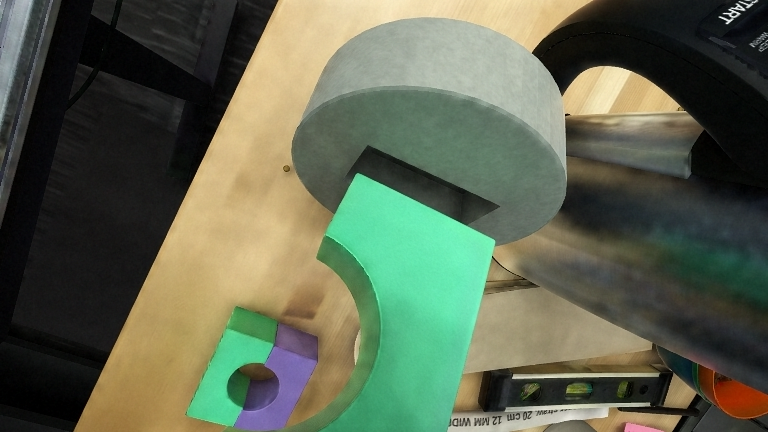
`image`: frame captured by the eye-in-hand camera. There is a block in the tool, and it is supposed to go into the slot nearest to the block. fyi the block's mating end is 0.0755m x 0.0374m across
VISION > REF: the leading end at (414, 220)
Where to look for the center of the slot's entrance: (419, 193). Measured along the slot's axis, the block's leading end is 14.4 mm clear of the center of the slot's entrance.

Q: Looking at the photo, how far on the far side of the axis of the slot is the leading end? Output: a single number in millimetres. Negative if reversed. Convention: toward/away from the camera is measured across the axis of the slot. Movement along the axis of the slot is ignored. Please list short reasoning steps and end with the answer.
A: Leading end at (414, 220), slot at (419, 193)
Gap along the axis ≈ 14.4 mm
Pushed straight in, it lands at (419, 197)
Its miss has a component of 4.4 px to the far side
Scale that way ≈ 1.0 px/mm
Offset = 4.4 / 1.0 = 4.4 mm
Final answer: +4.4

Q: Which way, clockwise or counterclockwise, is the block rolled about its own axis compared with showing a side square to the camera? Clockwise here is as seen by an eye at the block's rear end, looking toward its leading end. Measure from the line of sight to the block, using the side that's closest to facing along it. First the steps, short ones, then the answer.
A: Across its leading end, its midline runs from (350, 188) to (477, 251)
Square to the camera, that would run from (348, 194) to (482, 247)
So it's rolled about 10° clockwise
Final answer: clockwise

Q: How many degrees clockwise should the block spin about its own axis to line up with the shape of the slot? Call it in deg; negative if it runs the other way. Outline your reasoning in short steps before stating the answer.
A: Across its leading end, its midline runs from (350, 188) to (477, 251)
Matched to the slot, that would run from (352, 184) to (472, 254)
So it's rolled about 8° counterclockwise
Final answer: +8

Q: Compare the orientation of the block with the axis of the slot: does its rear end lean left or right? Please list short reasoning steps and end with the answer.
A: Leading end at (414, 220)
50 mm back along its center line: (379, 309)
If it were straight, that would be at (395, 314)
The difference has a component of 16.5 px left
At about 2.19 px/mm, that's 16.5 / 2.19 = 7.5 mm
Its rear end leans asin(7.5 / 50) = 9° that way, so its leading end points right
Final answer: left

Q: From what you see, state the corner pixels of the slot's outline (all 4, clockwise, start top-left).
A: (367, 144), (501, 206), (458, 230), (342, 180)

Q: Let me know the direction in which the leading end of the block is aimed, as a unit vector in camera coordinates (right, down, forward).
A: [0.36, -0.81, 0.47]
